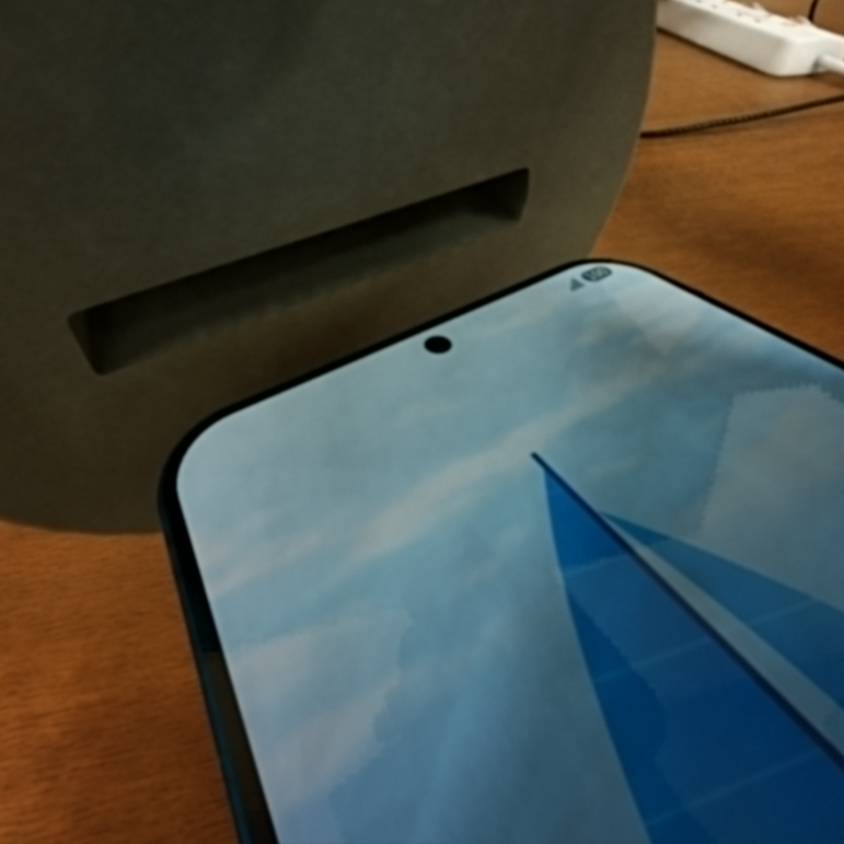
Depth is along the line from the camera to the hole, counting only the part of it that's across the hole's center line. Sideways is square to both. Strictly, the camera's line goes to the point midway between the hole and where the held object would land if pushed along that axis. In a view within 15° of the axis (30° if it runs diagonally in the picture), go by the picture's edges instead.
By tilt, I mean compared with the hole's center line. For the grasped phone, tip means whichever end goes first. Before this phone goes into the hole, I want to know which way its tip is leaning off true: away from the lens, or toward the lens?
Away from the lens
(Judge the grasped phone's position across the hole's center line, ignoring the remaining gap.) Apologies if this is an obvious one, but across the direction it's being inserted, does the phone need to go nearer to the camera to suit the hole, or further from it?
nearer
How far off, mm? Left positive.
-1 mm
